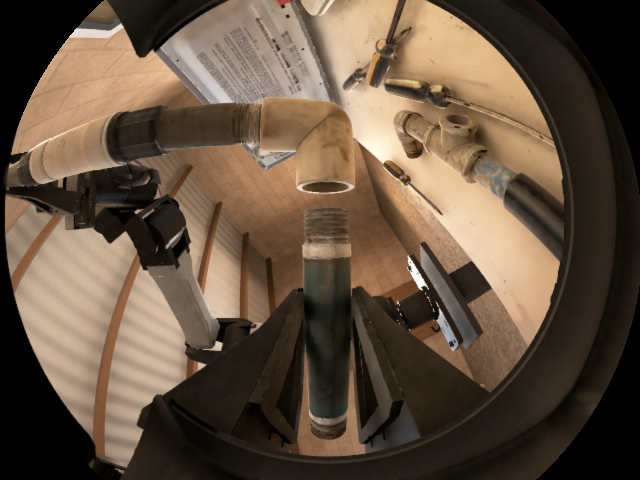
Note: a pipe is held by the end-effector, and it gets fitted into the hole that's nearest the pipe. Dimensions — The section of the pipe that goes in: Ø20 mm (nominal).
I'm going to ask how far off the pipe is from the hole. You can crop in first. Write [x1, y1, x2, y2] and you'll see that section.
[180, 130, 440, 390]
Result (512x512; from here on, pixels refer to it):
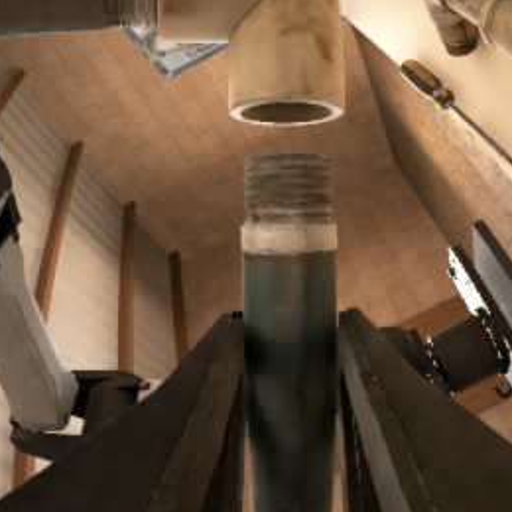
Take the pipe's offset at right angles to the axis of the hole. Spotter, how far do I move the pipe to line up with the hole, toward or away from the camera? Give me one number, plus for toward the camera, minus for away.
-3.6 mm
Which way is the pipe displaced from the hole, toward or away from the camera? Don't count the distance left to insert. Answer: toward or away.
toward
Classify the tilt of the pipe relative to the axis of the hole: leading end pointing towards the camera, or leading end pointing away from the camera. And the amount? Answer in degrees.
away, 0.9 degrees
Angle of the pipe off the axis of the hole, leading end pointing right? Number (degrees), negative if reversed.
-0.4
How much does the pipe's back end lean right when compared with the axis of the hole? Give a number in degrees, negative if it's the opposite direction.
0.4
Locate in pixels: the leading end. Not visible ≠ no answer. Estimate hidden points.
(287, 159)
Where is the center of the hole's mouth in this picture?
(286, 113)
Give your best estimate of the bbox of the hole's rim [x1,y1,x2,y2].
[241, 102, 331, 123]
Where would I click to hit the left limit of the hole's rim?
(241, 114)
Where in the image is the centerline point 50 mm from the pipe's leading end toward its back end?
(291, 377)
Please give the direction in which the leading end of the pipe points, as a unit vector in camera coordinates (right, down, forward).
[-0.02, -1.00, 0.01]
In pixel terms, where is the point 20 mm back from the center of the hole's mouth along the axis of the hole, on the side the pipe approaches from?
(287, 198)
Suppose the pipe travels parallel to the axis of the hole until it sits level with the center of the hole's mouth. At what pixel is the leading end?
(286, 110)
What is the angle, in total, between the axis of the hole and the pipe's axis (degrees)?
1.0 degrees
